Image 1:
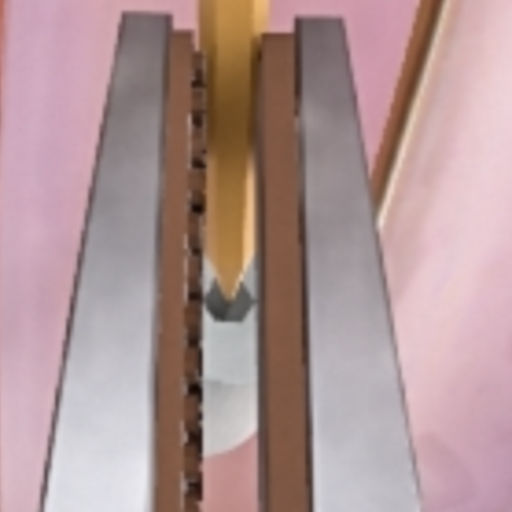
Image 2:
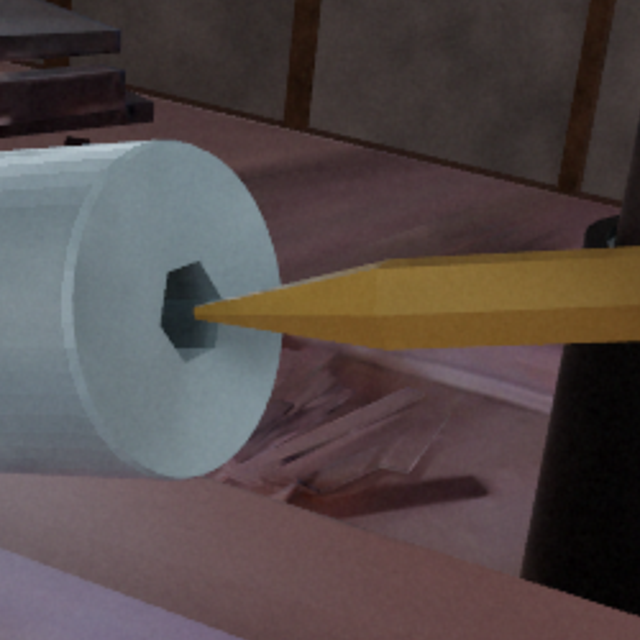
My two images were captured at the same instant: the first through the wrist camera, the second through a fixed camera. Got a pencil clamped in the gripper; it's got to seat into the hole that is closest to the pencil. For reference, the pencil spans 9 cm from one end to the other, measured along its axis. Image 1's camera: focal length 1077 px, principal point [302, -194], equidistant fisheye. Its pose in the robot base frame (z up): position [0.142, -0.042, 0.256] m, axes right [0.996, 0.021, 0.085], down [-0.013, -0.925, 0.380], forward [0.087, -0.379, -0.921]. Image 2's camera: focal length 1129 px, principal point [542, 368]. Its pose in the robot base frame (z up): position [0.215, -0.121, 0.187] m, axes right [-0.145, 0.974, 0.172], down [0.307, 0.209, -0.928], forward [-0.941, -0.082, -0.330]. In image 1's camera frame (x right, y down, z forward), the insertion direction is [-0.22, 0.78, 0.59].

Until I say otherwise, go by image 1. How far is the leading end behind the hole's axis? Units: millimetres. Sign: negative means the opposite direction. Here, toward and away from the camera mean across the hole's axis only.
0.1
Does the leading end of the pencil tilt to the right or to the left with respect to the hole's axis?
right
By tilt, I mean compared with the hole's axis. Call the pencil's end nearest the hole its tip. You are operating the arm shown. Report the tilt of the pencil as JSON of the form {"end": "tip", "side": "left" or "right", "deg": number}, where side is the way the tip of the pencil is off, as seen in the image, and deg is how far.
{"end": "tip", "side": "right", "deg": 9}
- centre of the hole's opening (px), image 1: [227, 300]
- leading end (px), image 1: [228, 298]
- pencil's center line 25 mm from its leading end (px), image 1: [229, 202]
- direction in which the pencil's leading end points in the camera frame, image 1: [-0.06, 0.80, 0.60]
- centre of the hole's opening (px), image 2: [192, 311]
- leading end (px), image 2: [196, 312]
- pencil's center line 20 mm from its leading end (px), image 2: [475, 300]
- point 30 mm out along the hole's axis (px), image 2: [604, 305]
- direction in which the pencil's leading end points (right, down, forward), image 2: [-0.98, 0.03, 0.18]
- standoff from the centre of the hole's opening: 0.4 mm
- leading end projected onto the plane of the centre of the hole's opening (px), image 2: [191, 312]
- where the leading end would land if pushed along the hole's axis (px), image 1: [228, 299]
